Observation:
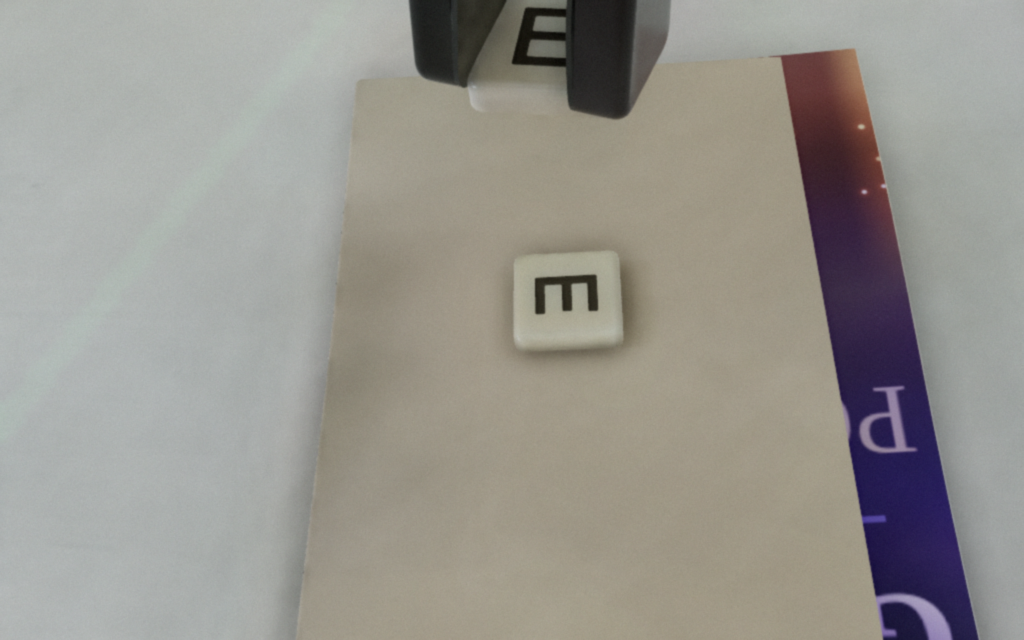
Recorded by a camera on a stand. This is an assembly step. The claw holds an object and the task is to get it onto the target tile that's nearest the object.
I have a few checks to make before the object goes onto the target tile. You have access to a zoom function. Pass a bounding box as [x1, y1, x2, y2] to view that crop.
[310, 0, 940, 630]
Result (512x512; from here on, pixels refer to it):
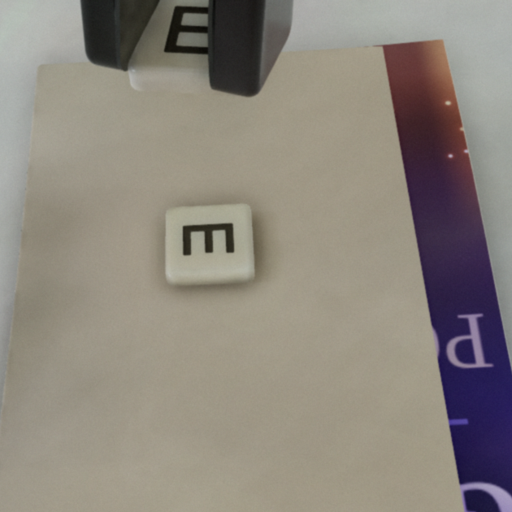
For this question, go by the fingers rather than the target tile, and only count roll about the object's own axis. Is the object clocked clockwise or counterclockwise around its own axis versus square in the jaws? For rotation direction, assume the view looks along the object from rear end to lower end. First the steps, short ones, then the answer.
Across its lower end, its midline runs from (139, 49) to (252, 55)
Square in the fingers, that would run from (142, 43) to (249, 63)
So it's rolled about 10° counterclockwise
So: Counterclockwise
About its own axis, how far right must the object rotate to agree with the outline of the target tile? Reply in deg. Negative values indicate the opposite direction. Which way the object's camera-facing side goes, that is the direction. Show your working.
Across its lower end, its midline runs from (139, 49) to (252, 55)
Matched to the target tile, that would run from (138, 56) to (252, 48)
So it's rolled about 10° left
So: 10
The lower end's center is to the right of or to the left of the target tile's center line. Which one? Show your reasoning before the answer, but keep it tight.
Lower end at (195, 52), target tile at (208, 238)
Gap along the axis ≈ 58.7 mm
Pushed straight on, it lands at (213, 252)
Its miss has a component of 3.0 px right
Scale that way ≈ 4.57 px/mm
Offset = 3.0 / 4.57 = 0.7 mm
So: Right
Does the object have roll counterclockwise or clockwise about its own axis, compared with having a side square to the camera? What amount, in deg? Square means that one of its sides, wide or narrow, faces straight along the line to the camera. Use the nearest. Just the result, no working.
Clockwise, 13°
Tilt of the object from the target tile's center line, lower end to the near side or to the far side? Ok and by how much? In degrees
0°
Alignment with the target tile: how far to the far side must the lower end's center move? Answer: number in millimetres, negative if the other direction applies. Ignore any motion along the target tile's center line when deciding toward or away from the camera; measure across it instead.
3.9
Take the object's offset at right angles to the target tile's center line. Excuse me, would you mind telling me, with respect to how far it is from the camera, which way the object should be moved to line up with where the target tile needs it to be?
Farther from the camera
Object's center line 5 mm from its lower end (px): (193, 30)
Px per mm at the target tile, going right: 4.5
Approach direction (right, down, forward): [0.09, 0.57, 0.82]
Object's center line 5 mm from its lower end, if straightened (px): (193, 30)
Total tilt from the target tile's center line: 0°
